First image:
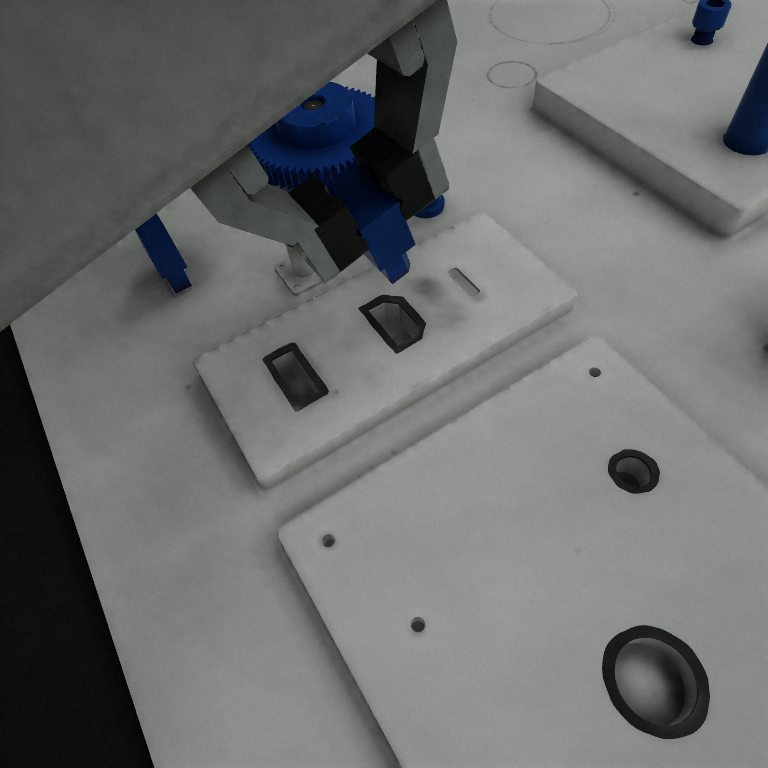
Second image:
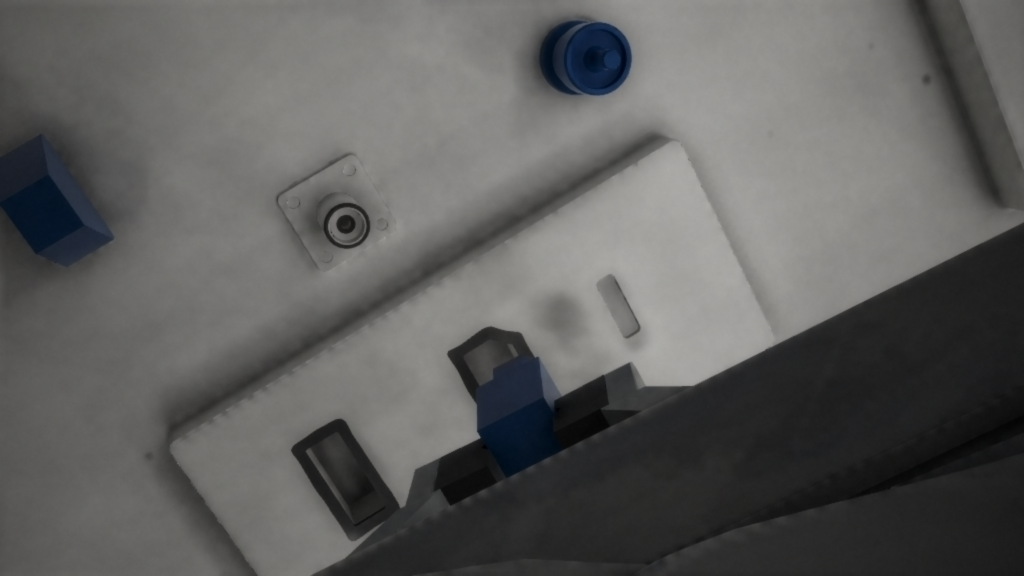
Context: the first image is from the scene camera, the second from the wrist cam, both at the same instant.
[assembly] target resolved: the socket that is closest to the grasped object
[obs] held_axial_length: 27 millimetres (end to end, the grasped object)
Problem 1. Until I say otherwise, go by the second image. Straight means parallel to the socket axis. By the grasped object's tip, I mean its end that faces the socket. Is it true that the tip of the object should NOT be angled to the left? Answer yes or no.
no
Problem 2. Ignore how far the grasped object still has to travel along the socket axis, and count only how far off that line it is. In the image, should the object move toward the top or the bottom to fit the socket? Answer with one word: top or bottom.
bottom
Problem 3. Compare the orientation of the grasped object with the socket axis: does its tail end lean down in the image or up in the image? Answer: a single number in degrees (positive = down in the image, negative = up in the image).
6
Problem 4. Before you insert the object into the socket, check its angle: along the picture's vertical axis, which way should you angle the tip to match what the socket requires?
Down
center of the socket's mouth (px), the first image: (395, 320)
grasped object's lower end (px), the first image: (387, 259)
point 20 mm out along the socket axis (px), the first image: (390, 276)
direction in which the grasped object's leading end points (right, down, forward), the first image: [0.29, 0.42, 0.86]
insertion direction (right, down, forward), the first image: [0.08, 0.55, 0.83]
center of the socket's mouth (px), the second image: (505, 380)
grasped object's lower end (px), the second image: (534, 396)
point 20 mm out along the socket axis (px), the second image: (531, 411)
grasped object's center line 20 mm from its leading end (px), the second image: (539, 446)
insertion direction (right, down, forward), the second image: [-0.25, -0.21, 0.94]
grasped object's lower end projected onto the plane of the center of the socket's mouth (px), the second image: (502, 362)
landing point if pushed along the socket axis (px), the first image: (392, 310)
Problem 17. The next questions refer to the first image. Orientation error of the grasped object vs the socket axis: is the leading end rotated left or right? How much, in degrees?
right, 13°
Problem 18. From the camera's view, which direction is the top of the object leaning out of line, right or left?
Left
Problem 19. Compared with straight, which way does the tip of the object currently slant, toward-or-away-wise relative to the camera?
Away from the camera
